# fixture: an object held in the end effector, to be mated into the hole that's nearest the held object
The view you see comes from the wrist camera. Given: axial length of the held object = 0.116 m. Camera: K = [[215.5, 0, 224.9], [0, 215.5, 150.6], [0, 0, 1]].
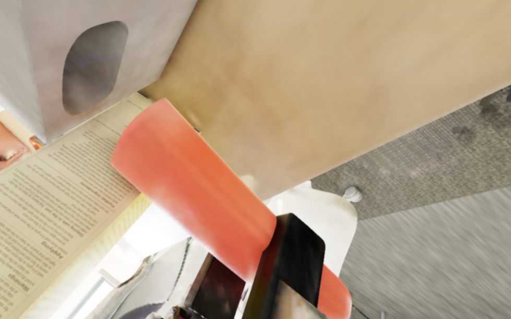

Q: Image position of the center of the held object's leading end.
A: (135, 134)
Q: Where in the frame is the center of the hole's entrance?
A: (94, 75)
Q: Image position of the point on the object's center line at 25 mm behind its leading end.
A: (182, 178)
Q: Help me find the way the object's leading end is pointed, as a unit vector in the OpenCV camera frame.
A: [-0.70, -0.70, -0.15]
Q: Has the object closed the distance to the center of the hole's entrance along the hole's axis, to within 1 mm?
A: No
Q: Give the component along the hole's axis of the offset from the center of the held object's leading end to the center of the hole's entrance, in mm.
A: 21
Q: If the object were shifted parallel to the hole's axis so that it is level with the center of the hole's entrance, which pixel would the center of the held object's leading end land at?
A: (91, 93)
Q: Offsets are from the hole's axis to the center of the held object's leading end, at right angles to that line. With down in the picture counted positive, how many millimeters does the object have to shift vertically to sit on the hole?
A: -5 mm
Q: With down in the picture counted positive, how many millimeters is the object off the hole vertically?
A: 5 mm
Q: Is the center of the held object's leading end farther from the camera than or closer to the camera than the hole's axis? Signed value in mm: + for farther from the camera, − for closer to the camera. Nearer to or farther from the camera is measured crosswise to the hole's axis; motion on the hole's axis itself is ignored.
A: 9
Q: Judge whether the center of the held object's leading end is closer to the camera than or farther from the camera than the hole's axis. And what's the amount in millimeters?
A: 9 mm farther
